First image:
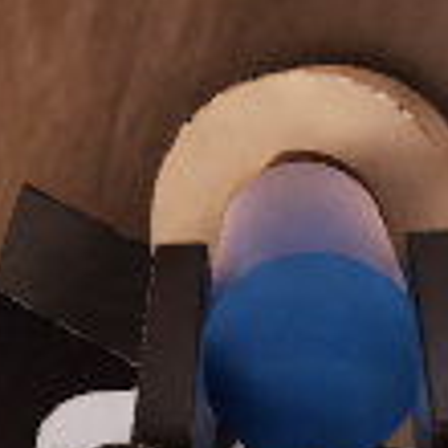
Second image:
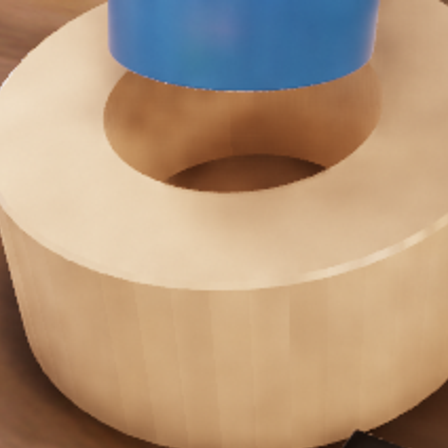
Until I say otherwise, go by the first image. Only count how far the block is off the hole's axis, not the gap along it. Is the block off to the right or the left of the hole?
It's off to the right.

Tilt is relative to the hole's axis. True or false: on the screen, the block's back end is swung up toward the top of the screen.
False

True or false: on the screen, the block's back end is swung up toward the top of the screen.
False

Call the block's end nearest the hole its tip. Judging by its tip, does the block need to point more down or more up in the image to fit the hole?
down

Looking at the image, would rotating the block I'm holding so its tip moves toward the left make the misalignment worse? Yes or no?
Yes

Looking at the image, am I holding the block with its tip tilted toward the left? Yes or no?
Yes

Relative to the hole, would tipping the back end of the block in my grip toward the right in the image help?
No
